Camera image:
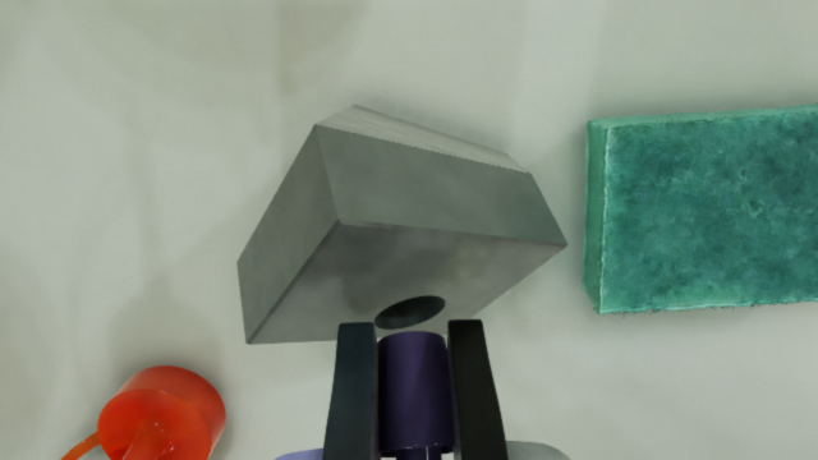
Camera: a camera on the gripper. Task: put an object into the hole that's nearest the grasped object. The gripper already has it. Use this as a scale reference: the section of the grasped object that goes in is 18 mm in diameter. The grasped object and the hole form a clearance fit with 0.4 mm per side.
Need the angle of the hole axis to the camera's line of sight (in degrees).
69

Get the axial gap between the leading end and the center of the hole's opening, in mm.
10.2

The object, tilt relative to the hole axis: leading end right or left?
right

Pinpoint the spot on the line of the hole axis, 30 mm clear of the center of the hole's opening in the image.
(447, 435)

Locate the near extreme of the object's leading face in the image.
(407, 330)

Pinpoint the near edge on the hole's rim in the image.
(406, 299)

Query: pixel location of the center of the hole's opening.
(410, 313)

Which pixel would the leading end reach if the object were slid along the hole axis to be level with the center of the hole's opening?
(399, 301)

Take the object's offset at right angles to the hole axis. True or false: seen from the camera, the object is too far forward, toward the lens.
True

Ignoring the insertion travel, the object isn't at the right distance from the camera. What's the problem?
It's too close to the camera.

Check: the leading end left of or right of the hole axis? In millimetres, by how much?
1.7 mm left

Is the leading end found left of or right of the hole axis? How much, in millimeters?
1.7 mm left

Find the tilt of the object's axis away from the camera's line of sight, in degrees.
73

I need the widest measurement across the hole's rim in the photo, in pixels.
74

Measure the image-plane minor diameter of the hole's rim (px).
27

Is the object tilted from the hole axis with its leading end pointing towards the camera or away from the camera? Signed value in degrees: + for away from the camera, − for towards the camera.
0

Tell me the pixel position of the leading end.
(411, 341)
